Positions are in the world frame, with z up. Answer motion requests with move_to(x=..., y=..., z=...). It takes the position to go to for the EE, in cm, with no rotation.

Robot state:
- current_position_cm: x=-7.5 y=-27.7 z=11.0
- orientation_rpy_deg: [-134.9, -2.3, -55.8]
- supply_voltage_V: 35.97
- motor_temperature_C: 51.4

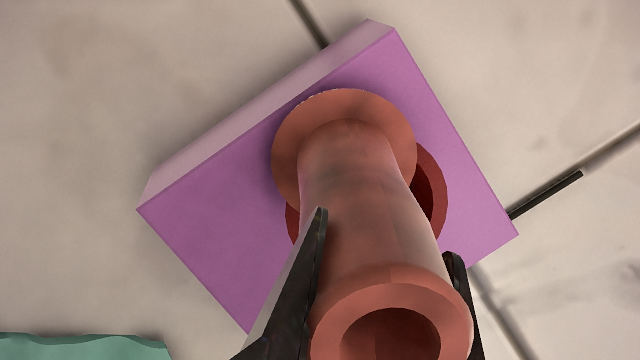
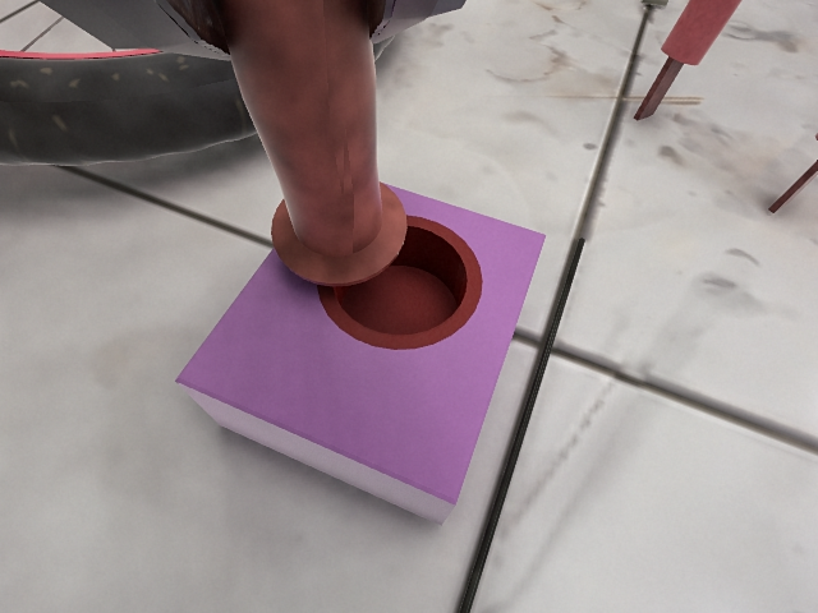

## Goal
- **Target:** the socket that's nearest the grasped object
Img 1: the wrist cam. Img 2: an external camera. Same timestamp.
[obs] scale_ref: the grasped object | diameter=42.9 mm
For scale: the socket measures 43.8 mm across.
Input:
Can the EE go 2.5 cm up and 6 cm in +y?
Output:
move_to(x=-7.5, y=-21.7, z=13.5)
